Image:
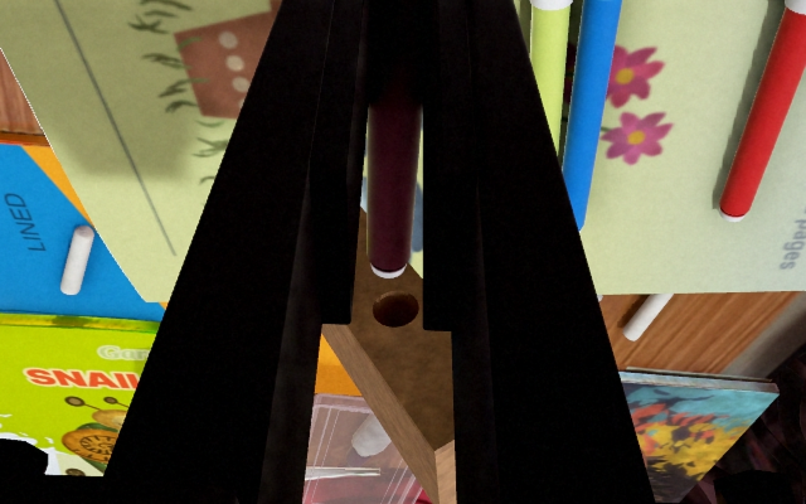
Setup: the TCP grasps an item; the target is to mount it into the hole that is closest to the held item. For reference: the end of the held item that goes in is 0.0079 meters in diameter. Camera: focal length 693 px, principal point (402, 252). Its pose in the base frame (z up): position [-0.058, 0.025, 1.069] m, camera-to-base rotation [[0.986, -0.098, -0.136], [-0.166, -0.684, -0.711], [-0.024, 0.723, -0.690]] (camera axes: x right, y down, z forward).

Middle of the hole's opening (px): (395, 308)
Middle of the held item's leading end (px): (388, 269)
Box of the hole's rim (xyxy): [372, 290, 418, 327]
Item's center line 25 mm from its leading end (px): (392, 172)
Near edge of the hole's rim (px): (398, 327)
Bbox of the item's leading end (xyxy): [370, 255, 405, 283]
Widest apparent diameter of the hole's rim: 47 px
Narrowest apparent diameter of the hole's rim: 36 px
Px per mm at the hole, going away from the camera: 3.9
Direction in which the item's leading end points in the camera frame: [-0.04, 0.63, 0.78]
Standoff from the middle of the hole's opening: 11.8 mm
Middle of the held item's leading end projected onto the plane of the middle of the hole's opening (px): (393, 309)

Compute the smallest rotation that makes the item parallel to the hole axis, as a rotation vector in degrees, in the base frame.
[-5, 0, 7]

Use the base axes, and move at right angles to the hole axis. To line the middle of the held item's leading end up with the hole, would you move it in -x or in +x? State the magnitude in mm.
0.4 mm +x

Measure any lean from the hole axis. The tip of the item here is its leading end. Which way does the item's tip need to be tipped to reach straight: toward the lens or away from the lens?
Toward the lens, by 6°.

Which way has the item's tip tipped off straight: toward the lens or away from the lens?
Away from the lens, by 6°.

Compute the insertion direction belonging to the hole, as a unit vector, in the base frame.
[-0.09, -1.00, 0.00]

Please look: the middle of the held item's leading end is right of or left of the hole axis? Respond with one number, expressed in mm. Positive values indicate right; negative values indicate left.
-0.5

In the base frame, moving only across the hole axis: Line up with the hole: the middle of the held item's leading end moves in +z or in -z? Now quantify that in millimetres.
0.1 mm -z

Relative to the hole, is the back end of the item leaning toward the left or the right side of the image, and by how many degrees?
Toward the right side, 6 degrees
